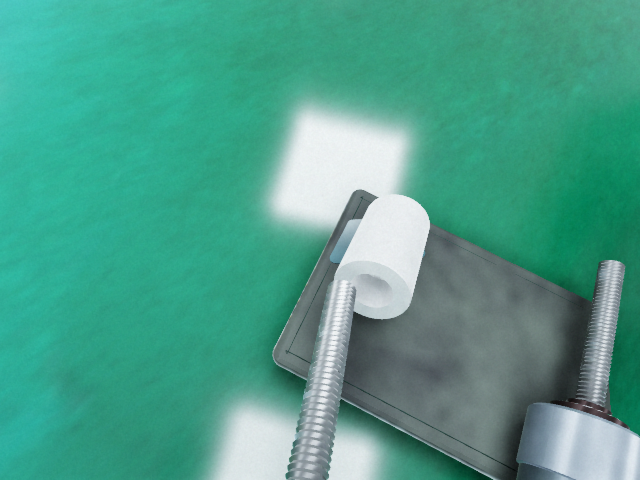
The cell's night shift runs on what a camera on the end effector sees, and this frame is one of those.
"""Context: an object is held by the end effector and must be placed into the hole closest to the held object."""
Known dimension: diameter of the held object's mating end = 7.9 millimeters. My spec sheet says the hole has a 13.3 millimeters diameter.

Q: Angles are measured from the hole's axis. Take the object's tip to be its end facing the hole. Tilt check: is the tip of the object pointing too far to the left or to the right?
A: left

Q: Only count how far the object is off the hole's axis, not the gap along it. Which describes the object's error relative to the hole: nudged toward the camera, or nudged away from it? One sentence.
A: It's nudged toward the camera.

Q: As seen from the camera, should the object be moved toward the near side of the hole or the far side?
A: far

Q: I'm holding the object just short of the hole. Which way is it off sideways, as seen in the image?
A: Left.
